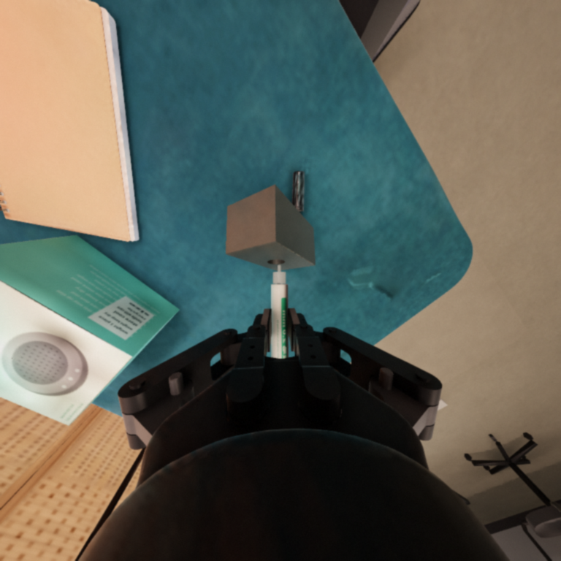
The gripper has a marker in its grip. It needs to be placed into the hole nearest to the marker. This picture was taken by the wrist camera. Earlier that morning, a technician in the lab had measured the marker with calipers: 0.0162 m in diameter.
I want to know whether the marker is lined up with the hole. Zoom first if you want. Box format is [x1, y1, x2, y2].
[210, 230, 310, 330]
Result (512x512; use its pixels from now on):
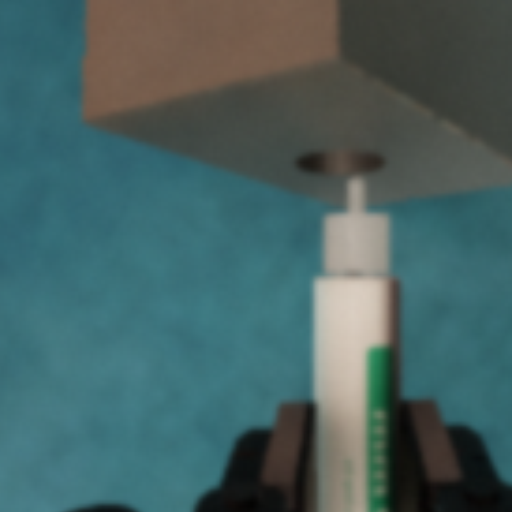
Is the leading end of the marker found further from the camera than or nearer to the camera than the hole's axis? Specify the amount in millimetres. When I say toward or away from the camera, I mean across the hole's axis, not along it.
Unclear from this view: probably between 5.0 mm nearer and 7.0 mm further. A closer look or another angle would help.
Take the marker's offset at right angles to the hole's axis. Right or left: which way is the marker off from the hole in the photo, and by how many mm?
Right, 2.9 mm
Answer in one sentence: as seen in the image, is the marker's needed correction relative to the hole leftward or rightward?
Its needed correction is leftward.
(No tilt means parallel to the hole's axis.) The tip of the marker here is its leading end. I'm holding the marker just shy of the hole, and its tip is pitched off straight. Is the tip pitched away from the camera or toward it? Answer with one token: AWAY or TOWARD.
TOWARD
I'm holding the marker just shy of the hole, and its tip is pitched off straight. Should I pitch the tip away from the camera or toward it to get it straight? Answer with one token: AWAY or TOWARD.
AWAY
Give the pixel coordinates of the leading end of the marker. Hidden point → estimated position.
(356, 176)
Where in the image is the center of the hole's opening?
(341, 163)
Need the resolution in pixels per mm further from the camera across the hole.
1.4
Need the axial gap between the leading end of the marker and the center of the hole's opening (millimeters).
3.2 mm
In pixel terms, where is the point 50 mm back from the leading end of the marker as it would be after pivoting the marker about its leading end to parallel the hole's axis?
(360, 448)
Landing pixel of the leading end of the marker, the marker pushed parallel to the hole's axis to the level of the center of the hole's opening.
(356, 160)
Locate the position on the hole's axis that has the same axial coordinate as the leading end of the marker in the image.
(341, 179)
